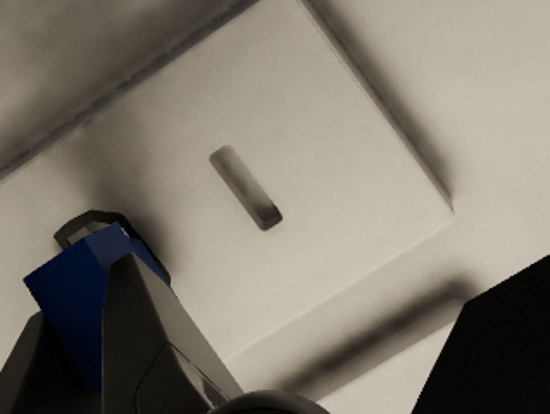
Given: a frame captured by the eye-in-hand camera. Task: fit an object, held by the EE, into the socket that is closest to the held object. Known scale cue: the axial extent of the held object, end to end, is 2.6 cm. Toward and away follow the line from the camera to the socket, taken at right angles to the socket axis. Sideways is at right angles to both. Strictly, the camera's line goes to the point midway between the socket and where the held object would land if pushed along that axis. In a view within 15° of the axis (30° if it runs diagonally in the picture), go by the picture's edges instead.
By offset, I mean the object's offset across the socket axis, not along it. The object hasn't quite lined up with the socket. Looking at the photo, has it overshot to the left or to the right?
It has overshot to the right.
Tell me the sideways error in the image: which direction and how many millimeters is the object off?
Right, 5 mm
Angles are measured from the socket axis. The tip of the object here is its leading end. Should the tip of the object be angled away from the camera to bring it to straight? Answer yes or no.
no
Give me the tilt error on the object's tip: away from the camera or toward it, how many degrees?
Away from the camera, 8°
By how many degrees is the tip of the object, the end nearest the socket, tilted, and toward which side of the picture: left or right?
13° to the right
